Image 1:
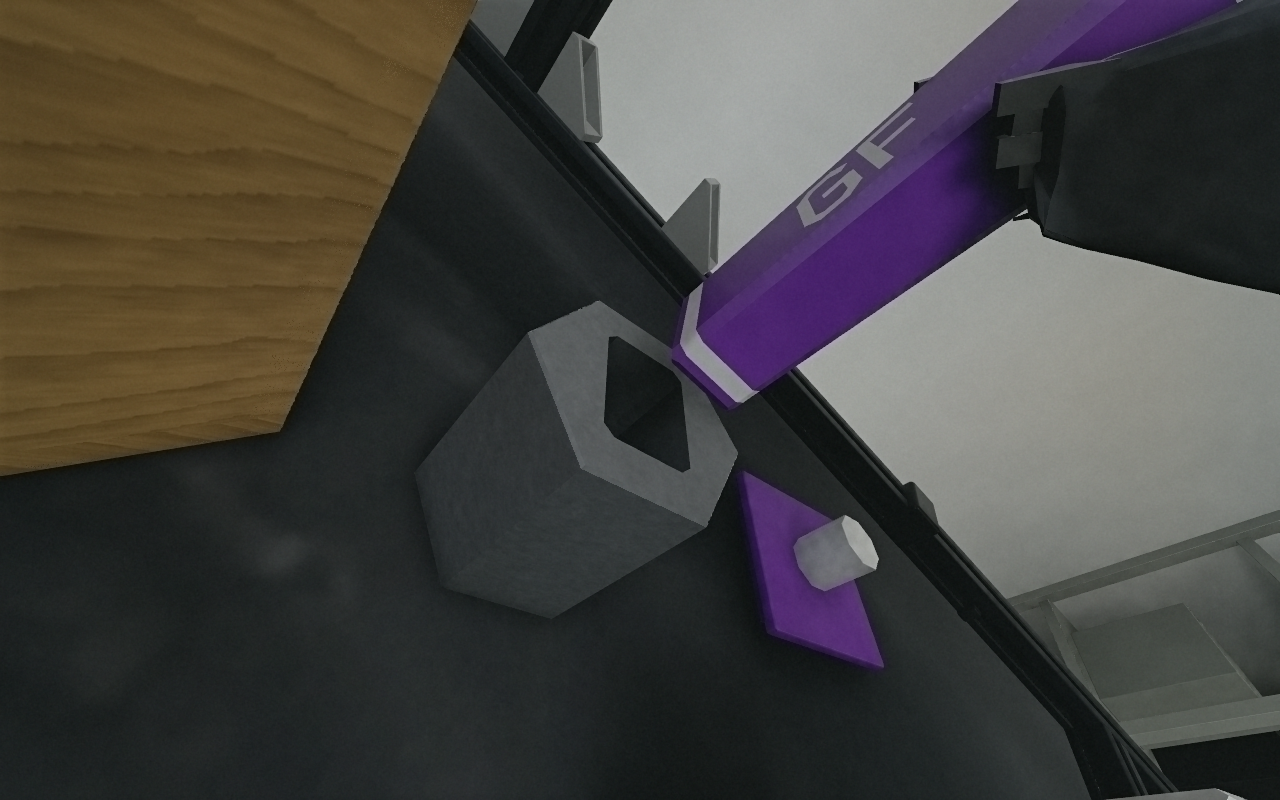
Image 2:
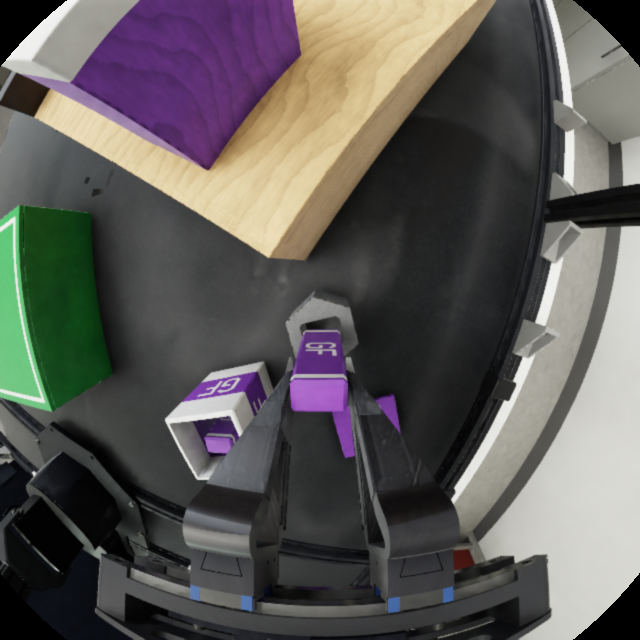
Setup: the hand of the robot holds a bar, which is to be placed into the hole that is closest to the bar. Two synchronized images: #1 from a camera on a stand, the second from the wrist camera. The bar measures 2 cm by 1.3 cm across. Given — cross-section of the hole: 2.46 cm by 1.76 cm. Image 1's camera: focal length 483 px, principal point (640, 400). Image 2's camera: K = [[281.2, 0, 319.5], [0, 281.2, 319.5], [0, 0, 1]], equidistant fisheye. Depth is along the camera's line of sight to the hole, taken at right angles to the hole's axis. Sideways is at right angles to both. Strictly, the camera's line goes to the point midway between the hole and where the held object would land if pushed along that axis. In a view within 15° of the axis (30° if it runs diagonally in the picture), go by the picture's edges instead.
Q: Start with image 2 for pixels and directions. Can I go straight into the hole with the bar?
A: Not yet. Swing the bar's tail end 2.7 deg up in the image, pivoting on its leading end. Turn it 13.4 deg counterclockwise, as seen from its tail end. Then guide it straight in.

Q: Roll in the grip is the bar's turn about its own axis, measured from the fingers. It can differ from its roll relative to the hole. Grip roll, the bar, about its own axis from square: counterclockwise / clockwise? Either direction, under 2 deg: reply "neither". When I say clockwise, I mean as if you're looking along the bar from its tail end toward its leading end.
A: neither

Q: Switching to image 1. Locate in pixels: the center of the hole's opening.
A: (647, 399)

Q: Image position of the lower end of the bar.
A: (700, 355)

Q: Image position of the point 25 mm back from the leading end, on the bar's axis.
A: (840, 244)

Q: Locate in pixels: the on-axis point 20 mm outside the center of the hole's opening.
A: (734, 324)

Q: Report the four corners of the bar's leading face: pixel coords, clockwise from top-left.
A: (677, 301), (728, 351), (726, 419), (663, 361)

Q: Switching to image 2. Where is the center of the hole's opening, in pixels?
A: (322, 333)

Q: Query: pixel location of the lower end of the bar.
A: (321, 339)

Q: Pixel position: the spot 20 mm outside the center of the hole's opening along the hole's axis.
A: (321, 343)

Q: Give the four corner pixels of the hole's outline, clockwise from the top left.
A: (298, 324), (338, 315), (345, 342), (306, 351)

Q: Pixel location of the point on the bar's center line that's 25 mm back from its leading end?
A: (321, 356)

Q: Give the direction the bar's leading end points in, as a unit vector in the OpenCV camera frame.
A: [0.02, -0.25, 0.97]

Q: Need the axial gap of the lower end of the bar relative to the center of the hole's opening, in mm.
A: 12.5

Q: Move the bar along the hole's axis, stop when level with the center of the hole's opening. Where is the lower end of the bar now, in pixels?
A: (322, 334)

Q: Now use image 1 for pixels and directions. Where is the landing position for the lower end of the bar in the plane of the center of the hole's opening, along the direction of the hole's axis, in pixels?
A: (649, 400)
